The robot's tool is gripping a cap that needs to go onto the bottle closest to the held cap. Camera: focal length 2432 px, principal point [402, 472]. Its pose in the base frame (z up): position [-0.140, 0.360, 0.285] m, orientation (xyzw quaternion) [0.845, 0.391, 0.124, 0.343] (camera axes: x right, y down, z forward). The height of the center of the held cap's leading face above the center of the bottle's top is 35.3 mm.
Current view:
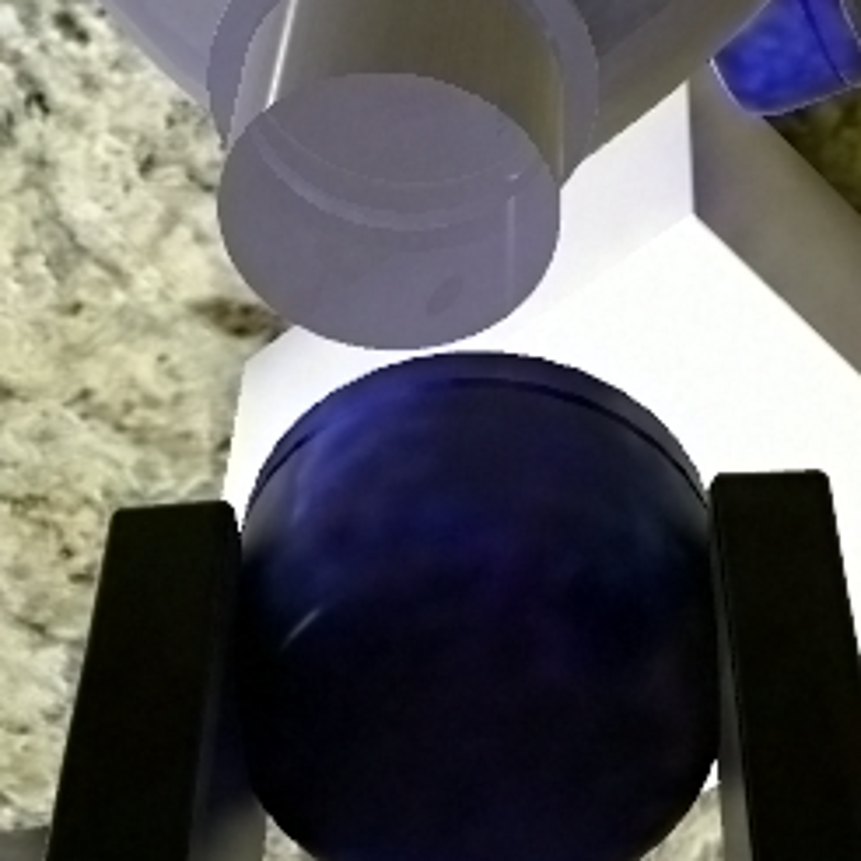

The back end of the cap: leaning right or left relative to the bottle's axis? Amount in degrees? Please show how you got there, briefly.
Leading end at [478, 551]
10 mm back along its center line: [476, 647]
If it were straight, that would be at [472, 665]
The difference has a component of 2.2 px right
At about 16.24 px/mm, that's 2.2 / 16.24 = 0.1 mm
Its back end leans asin(0.1 / 10) = 1° that way, so its leading end points left
Answer: right, 1 degree
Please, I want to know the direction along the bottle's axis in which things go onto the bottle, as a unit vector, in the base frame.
[0.00, 0.00, -1.00]
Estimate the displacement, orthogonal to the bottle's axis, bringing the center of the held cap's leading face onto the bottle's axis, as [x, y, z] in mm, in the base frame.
[-5.5, -5.9, 0.0]
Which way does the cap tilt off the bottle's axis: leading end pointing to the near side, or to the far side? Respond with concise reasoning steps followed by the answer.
If it were straight, the cap would be seen about 44° from end-on
It's seen about 36° from end-on
Its back end leans 44 - 36 = 8° to the near side, so its leading end points to the far side
Answer: far side
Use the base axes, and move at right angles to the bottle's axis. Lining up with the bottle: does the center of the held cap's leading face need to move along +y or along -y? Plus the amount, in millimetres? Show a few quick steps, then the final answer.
Move right ≈ -8.1 mm, along [0.70, 0.71, 0.00]
Move to the far side ≈ 0.2 mm, along [0.71, -0.70, 0.00]
y: -8.1 × 0.71 + 0.2 × -0.7 = -5.9 mm
Answer: -y, 5.9 mm
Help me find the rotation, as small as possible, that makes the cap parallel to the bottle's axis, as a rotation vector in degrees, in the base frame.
[7, 6, 0]
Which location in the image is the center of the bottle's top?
[388, 218]
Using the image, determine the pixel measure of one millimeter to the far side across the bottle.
10.7
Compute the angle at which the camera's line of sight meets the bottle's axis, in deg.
37 degrees
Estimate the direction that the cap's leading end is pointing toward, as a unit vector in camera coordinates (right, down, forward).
[0.04, -0.56, 0.83]
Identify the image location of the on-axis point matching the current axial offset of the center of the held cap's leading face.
[353, 544]
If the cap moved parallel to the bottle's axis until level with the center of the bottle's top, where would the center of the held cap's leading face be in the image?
[495, 224]
